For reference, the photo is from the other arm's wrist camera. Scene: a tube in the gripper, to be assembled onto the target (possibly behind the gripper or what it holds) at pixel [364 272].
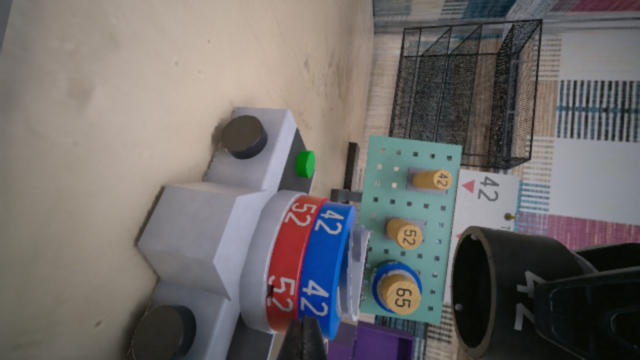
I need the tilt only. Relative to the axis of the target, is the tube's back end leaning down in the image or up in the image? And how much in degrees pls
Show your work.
Leading end at [467, 286]
20 mm back along its center line: [523, 297]
If it were straight, that would be at [524, 298]
The difference has a component of 0.5 px up in the image
At about 2.75 px/mm, that's 0.5 / 2.75 = 0.2 mm
Its back end leans asin(0.2 / 20) = 1° that way, so its leading end points down in the image
Answer: up, 1 deg
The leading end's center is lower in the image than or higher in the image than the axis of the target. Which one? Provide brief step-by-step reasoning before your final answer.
Leading end at [467, 286], target at [364, 272]
Gap along the axis ≈ 41.9 mm
Pushed straight on, it lands at [364, 265]
Its miss has a component of 6.4 px up in the image
Scale that way ≈ 2.29 px/mm
Offset = 6.4 / 2.29 = 2.8 mm
Answer: higher
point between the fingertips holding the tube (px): [499, 293]
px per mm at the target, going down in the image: 2.3
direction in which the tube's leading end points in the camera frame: [-0.97, -0.12, 0.23]
